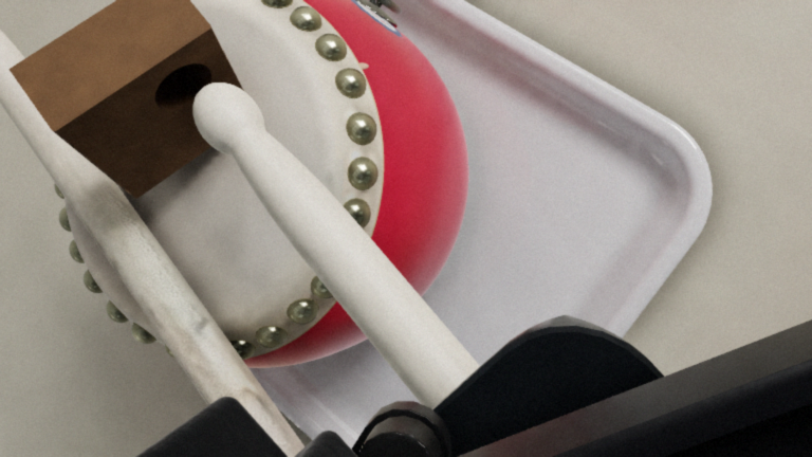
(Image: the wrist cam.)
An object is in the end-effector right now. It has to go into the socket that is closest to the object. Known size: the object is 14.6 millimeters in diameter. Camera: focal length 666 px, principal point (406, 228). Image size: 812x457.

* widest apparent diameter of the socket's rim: 63 px
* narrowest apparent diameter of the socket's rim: 37 px
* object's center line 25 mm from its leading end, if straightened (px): (265, 166)
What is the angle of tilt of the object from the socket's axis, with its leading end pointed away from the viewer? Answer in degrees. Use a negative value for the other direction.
0
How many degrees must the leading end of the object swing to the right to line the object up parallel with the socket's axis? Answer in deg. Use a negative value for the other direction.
1
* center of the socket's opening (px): (183, 87)
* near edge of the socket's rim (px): (171, 72)
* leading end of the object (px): (205, 90)
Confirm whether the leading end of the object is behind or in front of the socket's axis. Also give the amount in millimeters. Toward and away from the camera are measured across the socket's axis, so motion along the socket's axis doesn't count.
3.5 mm in front
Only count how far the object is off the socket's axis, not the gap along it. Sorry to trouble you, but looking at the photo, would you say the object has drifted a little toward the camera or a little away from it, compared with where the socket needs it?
toward
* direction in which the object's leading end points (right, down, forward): [-0.64, -0.73, 0.24]
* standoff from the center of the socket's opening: 6.5 mm
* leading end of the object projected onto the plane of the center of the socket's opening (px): (190, 72)
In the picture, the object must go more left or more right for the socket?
More left
